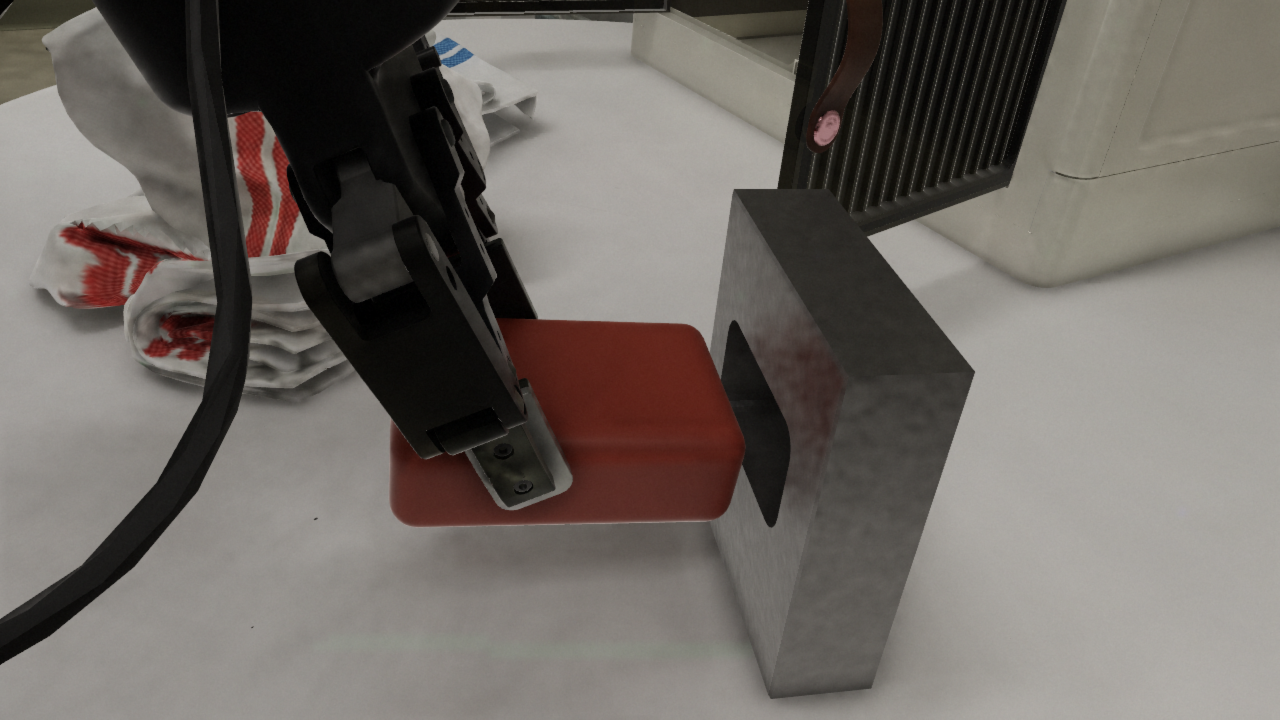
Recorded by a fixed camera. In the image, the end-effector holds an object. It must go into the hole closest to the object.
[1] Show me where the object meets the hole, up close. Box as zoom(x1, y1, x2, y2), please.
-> zoom(500, 310, 840, 650)
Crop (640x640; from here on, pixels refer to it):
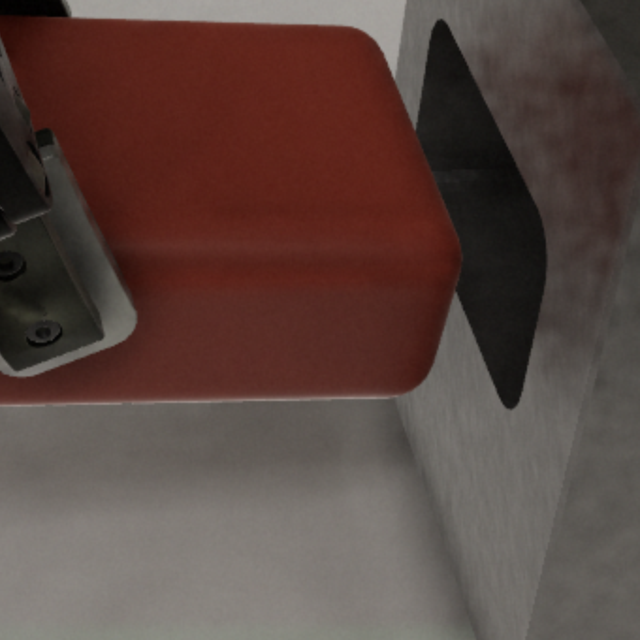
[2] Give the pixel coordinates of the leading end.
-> (408, 203)
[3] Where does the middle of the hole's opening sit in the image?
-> (472, 204)
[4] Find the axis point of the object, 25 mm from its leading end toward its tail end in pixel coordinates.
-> (263, 202)
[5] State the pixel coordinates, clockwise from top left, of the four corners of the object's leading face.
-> (384, 35), (474, 255), (434, 387), (354, 160)
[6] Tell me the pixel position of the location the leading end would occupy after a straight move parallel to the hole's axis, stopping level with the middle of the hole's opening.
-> (465, 200)
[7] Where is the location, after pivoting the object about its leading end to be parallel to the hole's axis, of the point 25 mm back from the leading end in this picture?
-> (262, 210)
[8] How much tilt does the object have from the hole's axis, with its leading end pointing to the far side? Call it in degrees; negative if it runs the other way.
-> 3
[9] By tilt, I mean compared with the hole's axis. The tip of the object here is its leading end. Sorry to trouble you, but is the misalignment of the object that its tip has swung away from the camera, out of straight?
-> Yes
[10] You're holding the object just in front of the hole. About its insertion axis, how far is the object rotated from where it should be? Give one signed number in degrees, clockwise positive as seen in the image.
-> +3°
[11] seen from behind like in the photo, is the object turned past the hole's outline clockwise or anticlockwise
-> clockwise
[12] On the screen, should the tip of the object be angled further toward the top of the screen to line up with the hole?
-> Yes
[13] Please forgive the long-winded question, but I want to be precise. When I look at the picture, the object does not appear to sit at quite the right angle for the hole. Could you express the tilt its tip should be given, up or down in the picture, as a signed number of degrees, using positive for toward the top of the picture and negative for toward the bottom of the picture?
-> +3°
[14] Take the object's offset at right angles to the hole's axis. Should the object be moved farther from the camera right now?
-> No
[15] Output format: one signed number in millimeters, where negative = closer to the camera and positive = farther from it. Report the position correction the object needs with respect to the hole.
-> -3.6
